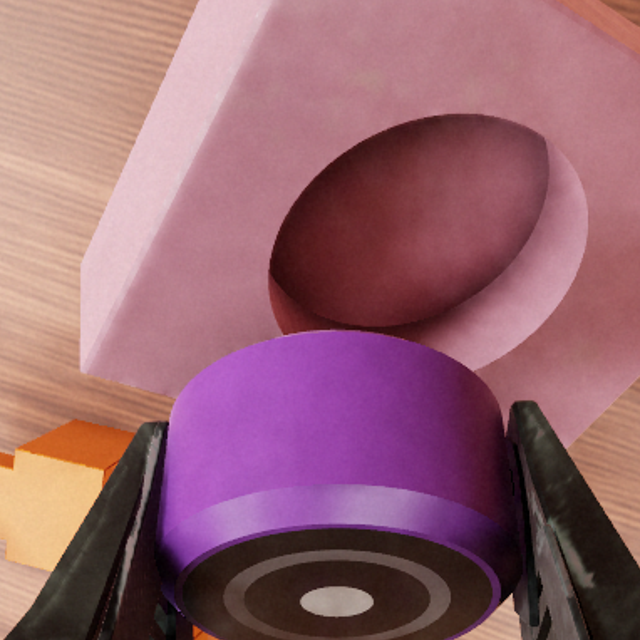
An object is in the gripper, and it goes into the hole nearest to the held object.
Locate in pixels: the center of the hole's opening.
(429, 268)

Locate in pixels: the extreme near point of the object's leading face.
(285, 326)

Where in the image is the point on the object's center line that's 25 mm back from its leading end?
(336, 587)

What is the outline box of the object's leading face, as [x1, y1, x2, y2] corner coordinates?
[182, 322, 489, 500]

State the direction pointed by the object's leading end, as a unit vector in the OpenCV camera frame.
[0.00, -0.82, 0.57]

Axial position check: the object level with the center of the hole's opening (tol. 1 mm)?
no

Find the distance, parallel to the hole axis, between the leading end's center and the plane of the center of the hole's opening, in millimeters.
17.6 mm

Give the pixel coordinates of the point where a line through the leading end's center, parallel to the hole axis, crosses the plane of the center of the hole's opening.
(314, 343)

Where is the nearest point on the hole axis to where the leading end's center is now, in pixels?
(464, 346)

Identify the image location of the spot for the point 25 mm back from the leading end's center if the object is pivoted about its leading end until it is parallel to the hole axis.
(374, 569)

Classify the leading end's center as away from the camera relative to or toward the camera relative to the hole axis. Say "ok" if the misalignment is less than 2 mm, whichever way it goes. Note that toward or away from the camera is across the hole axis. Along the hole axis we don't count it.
away

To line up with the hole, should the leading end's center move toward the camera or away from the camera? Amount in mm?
toward, 6.1 mm

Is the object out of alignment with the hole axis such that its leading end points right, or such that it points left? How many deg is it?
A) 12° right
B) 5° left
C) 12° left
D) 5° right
A

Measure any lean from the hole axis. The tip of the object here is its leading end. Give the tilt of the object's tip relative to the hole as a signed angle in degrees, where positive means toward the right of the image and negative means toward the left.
+12°

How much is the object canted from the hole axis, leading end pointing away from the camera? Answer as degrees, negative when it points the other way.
-5
